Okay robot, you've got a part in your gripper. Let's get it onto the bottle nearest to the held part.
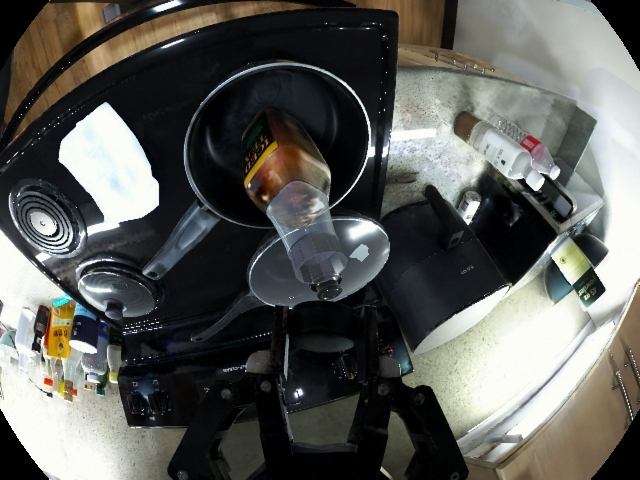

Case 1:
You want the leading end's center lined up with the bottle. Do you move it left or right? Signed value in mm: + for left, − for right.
-7.4
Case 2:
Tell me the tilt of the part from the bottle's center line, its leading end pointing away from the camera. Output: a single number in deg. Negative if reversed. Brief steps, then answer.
Leading end at (325, 313)
10 mm back along its center line: (324, 329)
If it were straight, that would be at (330, 328)
The difference has a component of 0.4 px closer to the camera
At about 0.55 px/mm, that's 0.4 / 0.55 = 0.7 mm
Its back end leans asin(0.7 / 10) = 4° that way, so its leading end points farther from the camera
Answer: 4
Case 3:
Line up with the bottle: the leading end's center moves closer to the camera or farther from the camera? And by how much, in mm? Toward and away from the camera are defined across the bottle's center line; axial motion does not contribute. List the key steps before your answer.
Leading end at (325, 313), bottle at (321, 268)
Gap along the axis ≈ 27.3 mm
Pushed straight on, it lands at (312, 276)
Its miss has a component of 3.9 px farther from the camera
Scale that way ≈ 0.82 px/mm
Offset = 3.9 / 0.82 = 4.8 mm
Answer: Closer, 4.8 mm
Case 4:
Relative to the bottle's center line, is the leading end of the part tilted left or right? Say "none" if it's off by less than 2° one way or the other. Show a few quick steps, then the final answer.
Leading end at (325, 313)
10 mm back along its center line: (324, 329)
If it were straight, that would be at (330, 328)
The difference has a component of 5.8 px left
At about 1.75 px/mm, that's 5.8 / 1.75 = 3.3 mm
Its back end leans asin(3.3 / 10) = 19° that way, so its leading end points right
Answer: Right
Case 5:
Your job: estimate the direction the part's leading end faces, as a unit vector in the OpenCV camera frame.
[0.05, -0.75, 0.66]
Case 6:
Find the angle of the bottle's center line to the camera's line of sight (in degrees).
58°
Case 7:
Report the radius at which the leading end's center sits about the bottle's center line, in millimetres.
8.8 mm
